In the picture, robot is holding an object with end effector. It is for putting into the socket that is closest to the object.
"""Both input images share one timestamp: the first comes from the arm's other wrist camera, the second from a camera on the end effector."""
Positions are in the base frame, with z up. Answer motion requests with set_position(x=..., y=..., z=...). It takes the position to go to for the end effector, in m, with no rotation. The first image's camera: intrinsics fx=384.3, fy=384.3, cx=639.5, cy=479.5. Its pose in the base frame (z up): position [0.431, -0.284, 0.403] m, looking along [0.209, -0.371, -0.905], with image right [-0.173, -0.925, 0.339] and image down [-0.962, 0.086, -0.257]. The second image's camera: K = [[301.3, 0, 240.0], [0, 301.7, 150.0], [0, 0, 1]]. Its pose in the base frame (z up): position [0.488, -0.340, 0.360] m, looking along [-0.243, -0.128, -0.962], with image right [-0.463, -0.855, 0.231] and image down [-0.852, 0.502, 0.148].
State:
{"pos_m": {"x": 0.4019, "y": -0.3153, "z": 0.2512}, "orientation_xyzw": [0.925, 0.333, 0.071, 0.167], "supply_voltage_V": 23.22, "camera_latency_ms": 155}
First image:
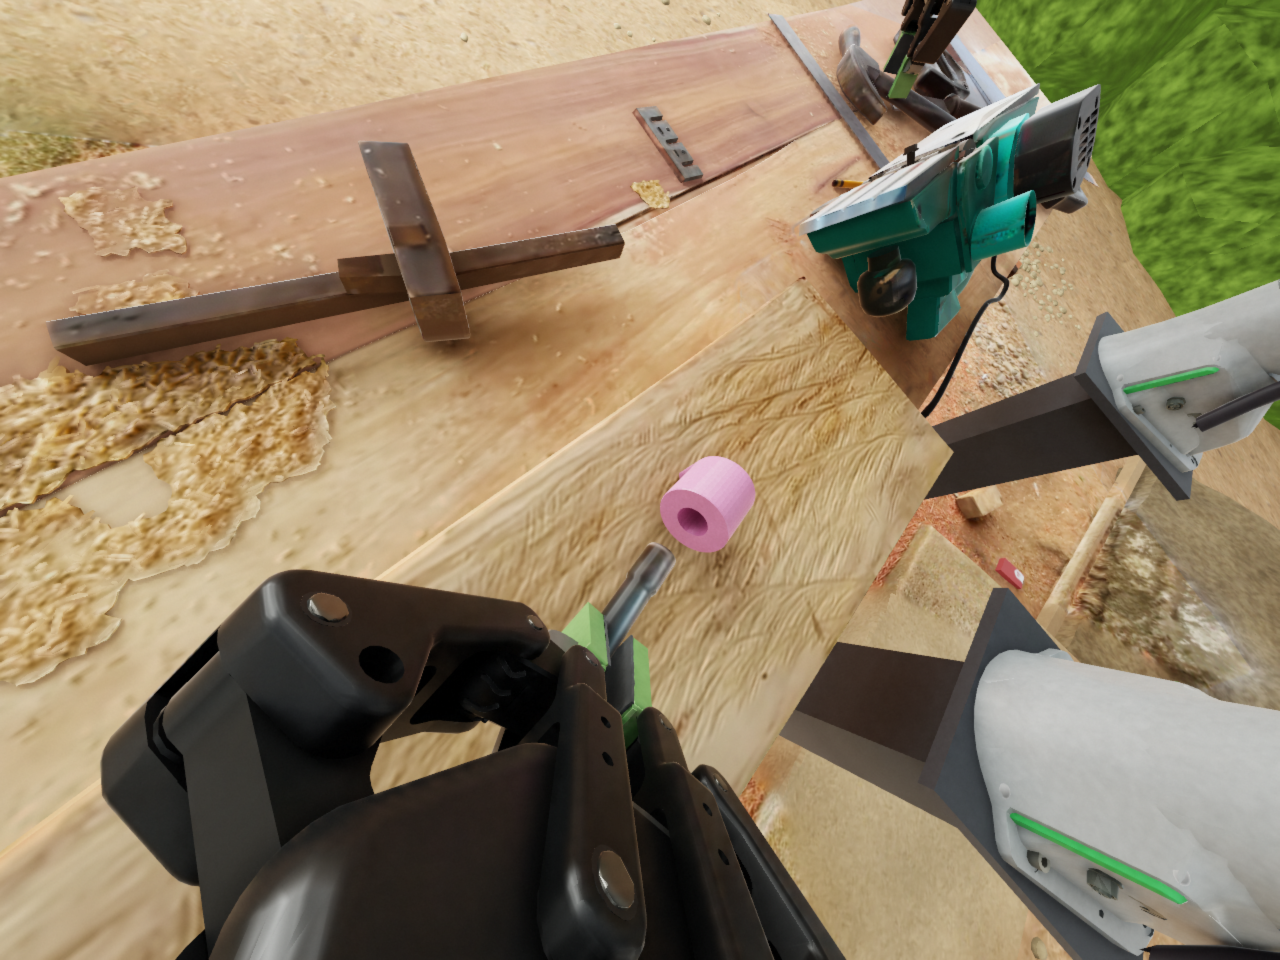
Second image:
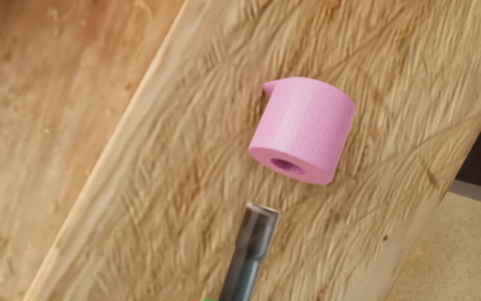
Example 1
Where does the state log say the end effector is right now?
{"x": 0.4019, "y": -0.3153, "z": 0.2512}
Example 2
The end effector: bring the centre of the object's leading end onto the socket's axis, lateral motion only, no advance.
set_position(x=0.4038, y=-0.3168, z=0.2595)
